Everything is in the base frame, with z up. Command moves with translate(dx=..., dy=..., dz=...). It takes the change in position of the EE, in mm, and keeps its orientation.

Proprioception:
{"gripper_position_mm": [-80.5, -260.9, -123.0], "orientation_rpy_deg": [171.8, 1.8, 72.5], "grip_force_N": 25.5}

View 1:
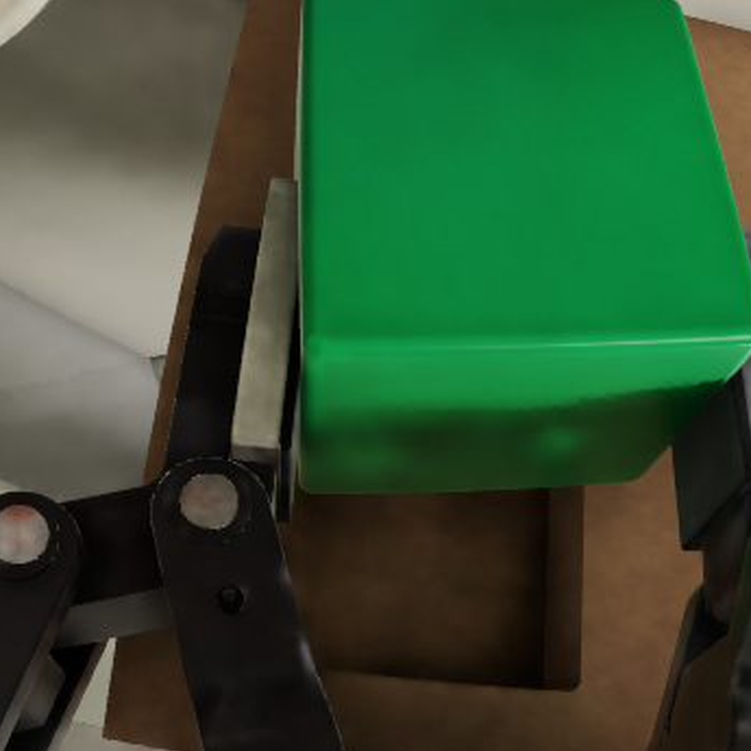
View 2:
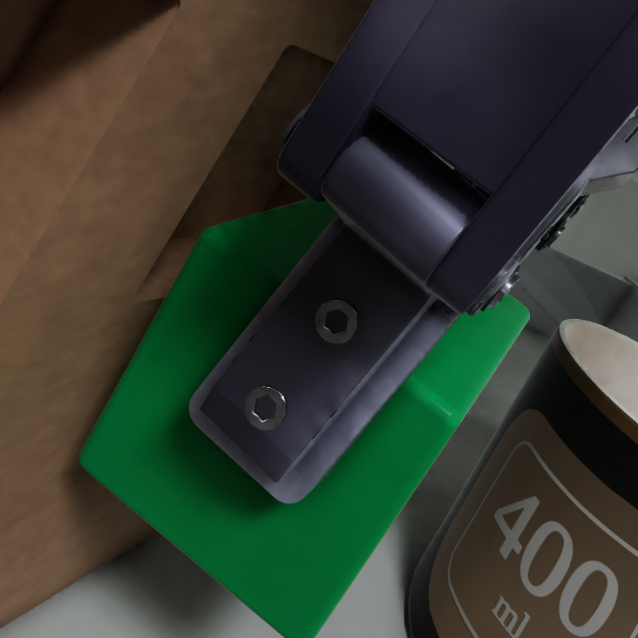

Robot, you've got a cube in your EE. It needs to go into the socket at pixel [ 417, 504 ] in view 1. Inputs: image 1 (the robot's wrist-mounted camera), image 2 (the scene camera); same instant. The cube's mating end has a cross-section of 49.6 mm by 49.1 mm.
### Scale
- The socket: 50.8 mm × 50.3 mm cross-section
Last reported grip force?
25.5 N
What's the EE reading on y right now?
-260.9 mm
